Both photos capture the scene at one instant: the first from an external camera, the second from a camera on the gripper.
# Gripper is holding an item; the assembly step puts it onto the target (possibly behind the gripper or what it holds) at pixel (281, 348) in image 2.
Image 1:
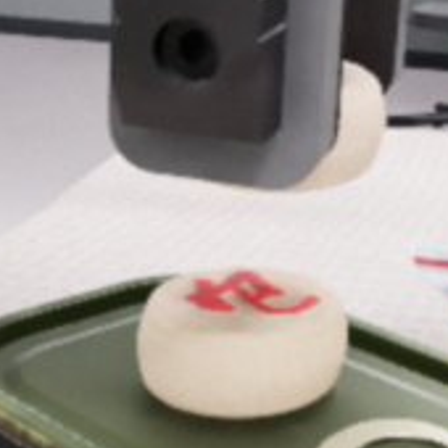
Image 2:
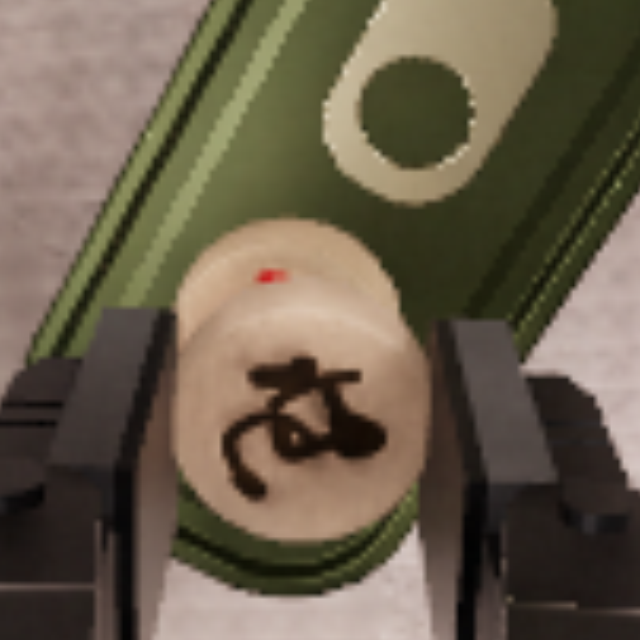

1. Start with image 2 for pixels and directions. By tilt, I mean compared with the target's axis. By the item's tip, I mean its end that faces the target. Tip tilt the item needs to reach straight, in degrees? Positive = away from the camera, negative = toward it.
-2.8°

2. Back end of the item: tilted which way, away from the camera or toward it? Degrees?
Toward the camera, 2.8°

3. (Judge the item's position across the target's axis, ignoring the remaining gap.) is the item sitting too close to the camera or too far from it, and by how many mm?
too close to the camera, 4 mm

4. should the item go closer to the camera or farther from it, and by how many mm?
farther from the camera, 4 mm
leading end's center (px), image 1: (274, 158)
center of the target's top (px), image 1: (247, 295)
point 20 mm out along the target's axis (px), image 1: (260, 133)
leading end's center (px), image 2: (301, 389)
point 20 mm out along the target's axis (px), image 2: (255, 425)
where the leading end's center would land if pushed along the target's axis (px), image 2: (321, 321)
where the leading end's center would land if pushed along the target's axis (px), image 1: (262, 311)
